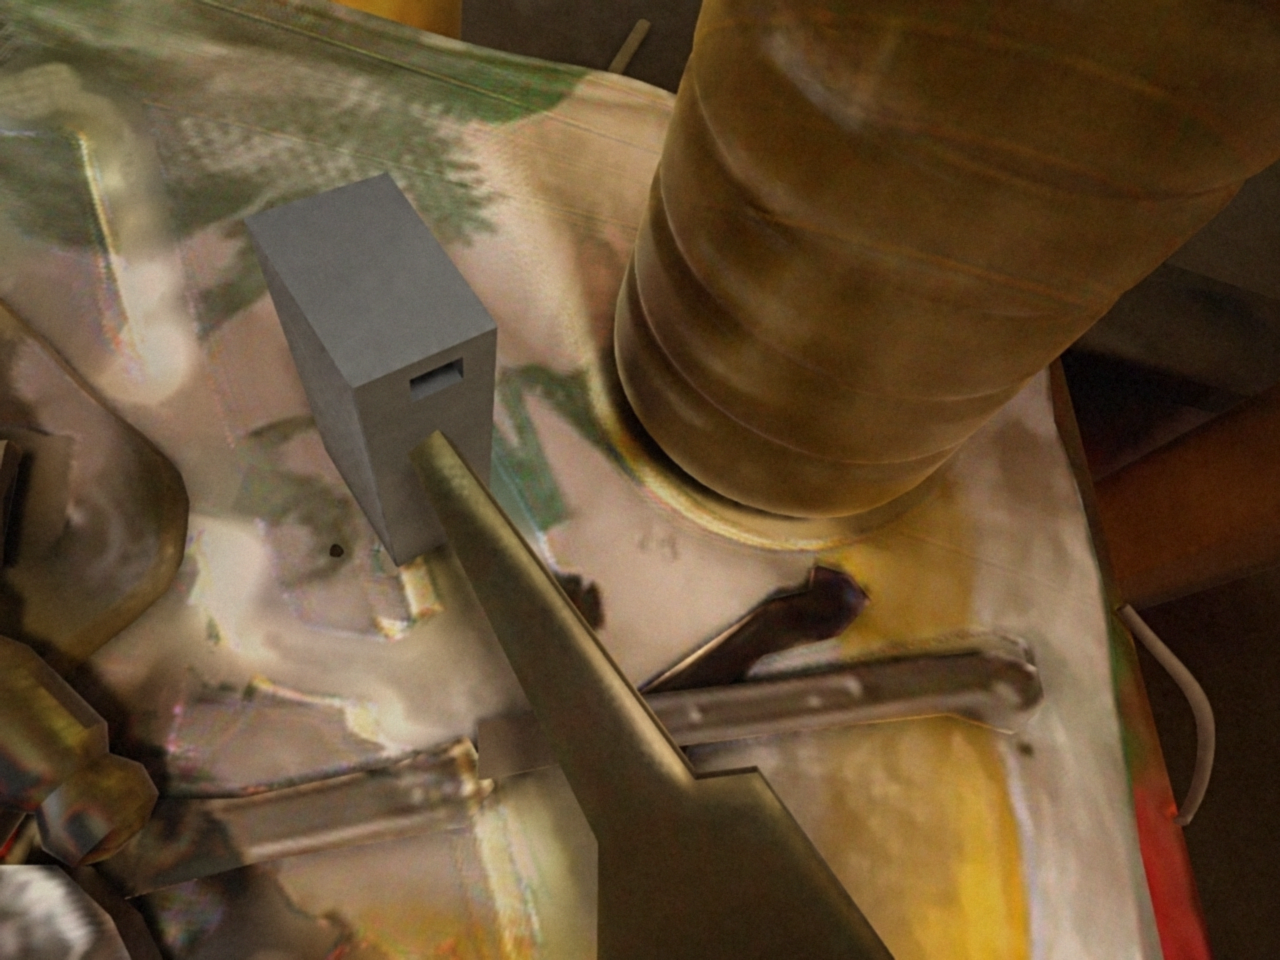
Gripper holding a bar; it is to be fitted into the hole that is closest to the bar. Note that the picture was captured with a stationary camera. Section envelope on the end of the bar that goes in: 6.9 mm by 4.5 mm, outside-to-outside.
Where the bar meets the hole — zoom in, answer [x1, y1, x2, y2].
[200, 260, 620, 680]
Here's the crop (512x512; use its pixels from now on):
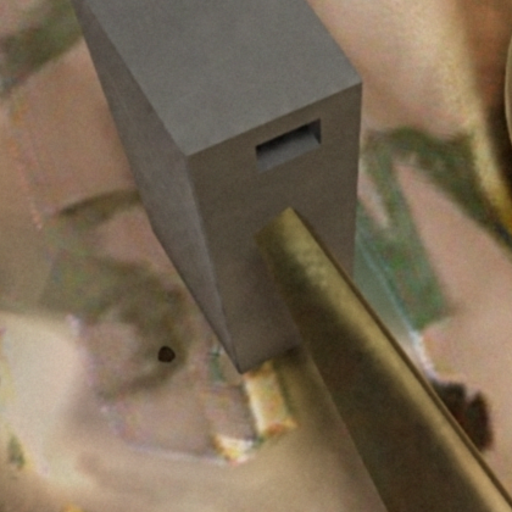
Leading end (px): [279, 225]
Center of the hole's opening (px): [289, 146]
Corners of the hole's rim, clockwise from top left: [254, 146], [320, 117], [321, 145], [258, 173]
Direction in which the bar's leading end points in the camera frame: [-0.55, -0.79, 0.26]
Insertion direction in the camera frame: [-0.57, -0.78, 0.26]
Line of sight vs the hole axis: 60.4°
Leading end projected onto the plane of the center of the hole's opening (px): [224, 141]
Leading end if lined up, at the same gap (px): [341, 223]

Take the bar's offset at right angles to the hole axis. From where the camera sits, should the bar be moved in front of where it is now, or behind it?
behind

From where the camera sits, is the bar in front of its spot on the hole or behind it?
in front

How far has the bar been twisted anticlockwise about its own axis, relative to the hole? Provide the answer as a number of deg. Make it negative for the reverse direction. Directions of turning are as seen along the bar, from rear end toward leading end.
23.6

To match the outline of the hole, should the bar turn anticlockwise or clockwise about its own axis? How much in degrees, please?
Clockwise, 23.6°
